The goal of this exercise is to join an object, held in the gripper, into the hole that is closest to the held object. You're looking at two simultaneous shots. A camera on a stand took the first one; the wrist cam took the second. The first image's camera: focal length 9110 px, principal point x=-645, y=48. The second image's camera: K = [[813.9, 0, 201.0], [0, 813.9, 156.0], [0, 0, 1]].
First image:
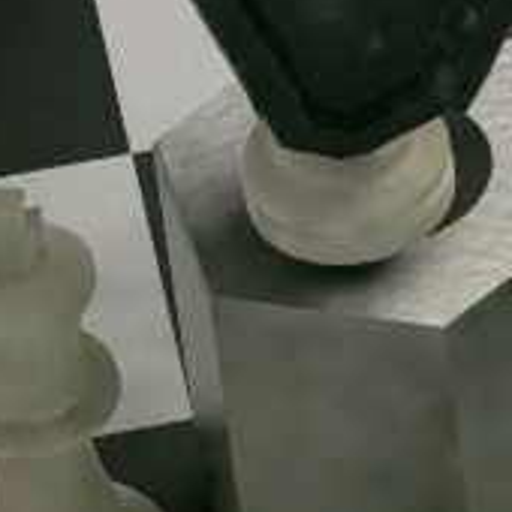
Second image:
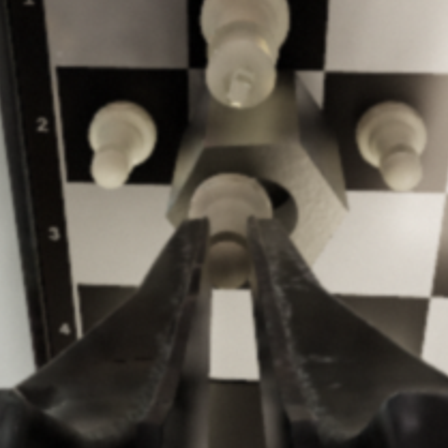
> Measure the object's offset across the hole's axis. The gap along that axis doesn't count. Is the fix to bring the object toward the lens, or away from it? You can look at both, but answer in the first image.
Away from the lens, 5.2 mm.

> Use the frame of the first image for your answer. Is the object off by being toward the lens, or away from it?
Toward the lens, 5.2 mm.

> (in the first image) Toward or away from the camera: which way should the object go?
Away from the camera

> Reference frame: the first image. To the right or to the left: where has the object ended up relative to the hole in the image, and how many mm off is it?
To the left, 2.6 mm

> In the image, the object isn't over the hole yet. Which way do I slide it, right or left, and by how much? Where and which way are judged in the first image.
Right, 2.6 mm

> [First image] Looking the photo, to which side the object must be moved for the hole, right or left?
Right
